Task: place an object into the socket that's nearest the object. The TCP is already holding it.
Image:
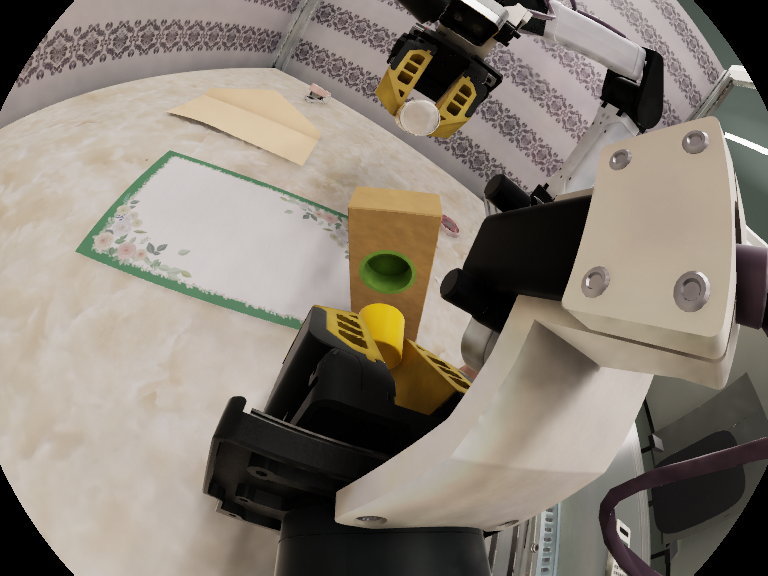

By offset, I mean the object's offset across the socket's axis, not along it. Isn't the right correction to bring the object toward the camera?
Yes
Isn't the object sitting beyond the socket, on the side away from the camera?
Yes
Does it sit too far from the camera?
Yes.
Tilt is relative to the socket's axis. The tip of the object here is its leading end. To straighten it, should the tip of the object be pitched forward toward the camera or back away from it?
The tip should be pitched forward toward the camera.
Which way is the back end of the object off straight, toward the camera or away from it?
Toward the camera, by 4°.
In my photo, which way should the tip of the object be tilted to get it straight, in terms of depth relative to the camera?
Toward the camera
